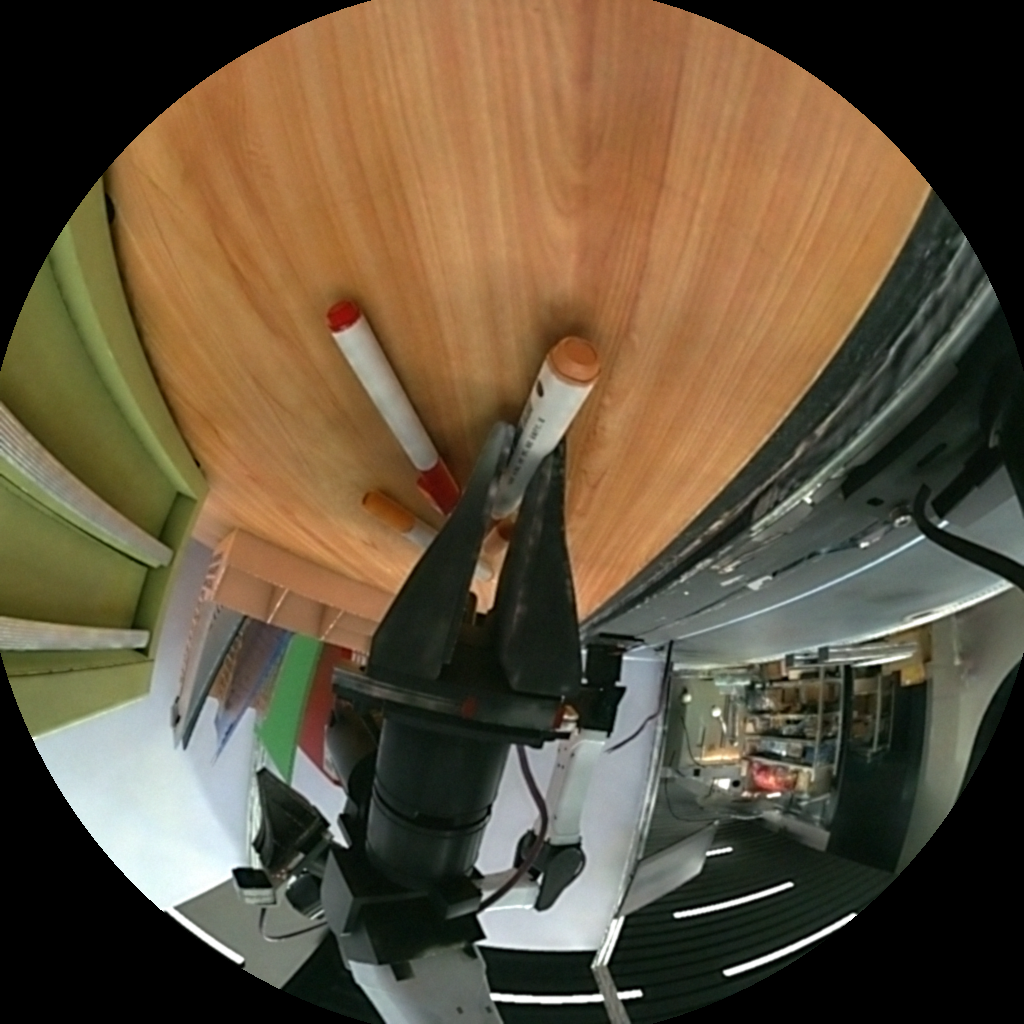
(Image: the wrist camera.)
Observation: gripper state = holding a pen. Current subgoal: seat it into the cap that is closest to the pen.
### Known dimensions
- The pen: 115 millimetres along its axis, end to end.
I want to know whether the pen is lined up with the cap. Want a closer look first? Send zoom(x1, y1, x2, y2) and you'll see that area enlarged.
zoom(440, 470, 540, 570)
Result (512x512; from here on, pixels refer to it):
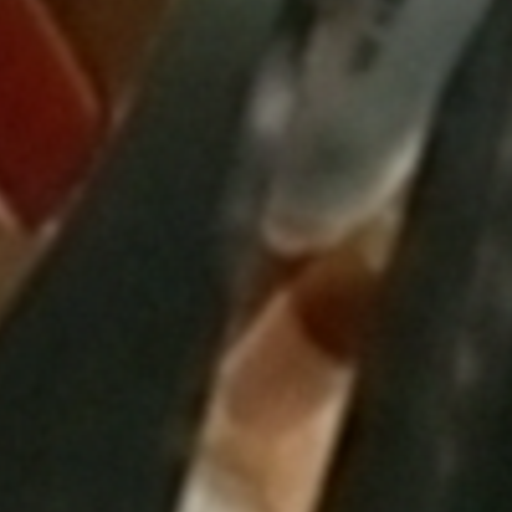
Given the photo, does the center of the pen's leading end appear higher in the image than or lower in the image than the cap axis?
higher
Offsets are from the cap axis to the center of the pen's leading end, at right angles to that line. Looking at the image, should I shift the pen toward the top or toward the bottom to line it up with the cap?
Shift it toward the bottom of the image.
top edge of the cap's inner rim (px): (347, 259)
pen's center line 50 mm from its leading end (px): (391, 28)
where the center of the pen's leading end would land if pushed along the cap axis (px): (256, 276)
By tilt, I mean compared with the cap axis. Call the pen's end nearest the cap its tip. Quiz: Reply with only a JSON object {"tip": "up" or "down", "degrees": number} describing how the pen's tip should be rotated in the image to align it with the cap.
{"tip": "down", "degrees": 3}
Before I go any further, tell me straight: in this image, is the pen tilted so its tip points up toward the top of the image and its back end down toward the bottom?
Yes
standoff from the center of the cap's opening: 8.3 mm
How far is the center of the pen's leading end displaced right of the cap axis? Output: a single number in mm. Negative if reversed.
-9.6
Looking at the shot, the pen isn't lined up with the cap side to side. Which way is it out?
Left
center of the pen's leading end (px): (278, 247)
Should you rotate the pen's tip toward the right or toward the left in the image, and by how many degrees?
Toward the left, 7°
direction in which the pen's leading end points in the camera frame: [-0.20, 0.33, 0.92]
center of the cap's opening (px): (347, 309)
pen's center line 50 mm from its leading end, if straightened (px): (468, 9)
